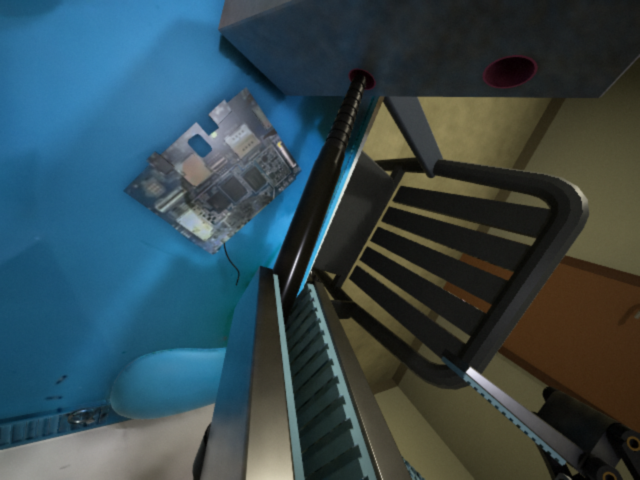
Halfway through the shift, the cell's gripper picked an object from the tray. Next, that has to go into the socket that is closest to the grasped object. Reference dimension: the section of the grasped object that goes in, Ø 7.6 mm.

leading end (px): (360, 79)
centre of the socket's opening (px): (361, 79)
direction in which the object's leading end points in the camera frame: [0.34, -0.94, 0.08]
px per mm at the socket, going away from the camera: 1.4
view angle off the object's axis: 45°
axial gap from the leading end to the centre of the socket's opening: 1.2 mm
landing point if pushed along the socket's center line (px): (361, 76)
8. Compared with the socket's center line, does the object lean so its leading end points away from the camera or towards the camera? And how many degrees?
15° away
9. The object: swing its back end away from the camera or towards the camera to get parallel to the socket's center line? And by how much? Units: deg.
15° away
